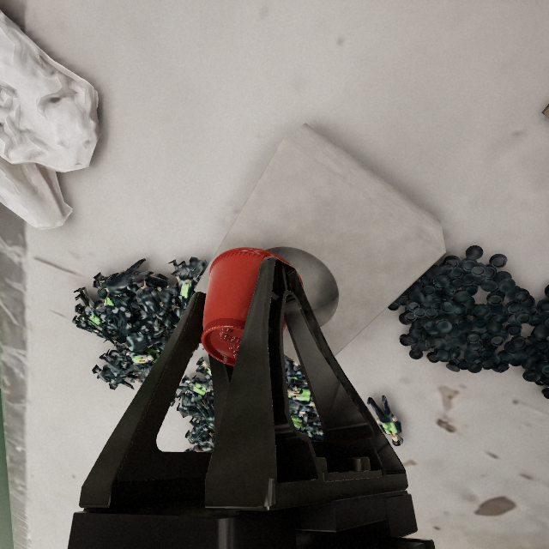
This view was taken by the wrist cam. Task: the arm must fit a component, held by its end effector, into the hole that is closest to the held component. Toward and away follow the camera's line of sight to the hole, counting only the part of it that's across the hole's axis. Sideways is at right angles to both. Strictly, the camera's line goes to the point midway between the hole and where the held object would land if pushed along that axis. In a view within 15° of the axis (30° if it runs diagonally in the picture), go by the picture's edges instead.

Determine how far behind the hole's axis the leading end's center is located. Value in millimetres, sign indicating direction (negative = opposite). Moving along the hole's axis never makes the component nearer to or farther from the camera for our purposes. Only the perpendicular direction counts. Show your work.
Leading end at (256, 283), hole at (289, 292)
Gap along the axis ≈ 11.0 mm
Pushed straight in, it lands at (265, 270)
Its miss has a component of 5.3 px toward the viewer
Scale that way ≈ 1.92 px/mm
Offset = 5.3 / 1.92 = 2.8 mm
=> -2.8

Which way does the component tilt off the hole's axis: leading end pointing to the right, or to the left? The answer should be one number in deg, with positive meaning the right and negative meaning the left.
-12

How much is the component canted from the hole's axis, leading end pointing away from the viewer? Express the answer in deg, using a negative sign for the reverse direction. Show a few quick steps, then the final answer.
Leading end at (256, 283)
30 mm back along its center line: (236, 344)
If it were straight, that would be at (225, 326)
The difference has a component of 12.1 px away from the viewer
At about 2.1 px/mm, that's 12.1 / 2.1 = 5.8 mm
Its rear end leans asin(5.8 / 30) = 11° that way, so its leading end points toward the viewer
=> -11
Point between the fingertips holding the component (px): (241, 281)
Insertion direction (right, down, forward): [0.31, -0.47, 0.83]
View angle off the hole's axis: 35 deg
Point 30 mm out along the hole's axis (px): (266, 333)
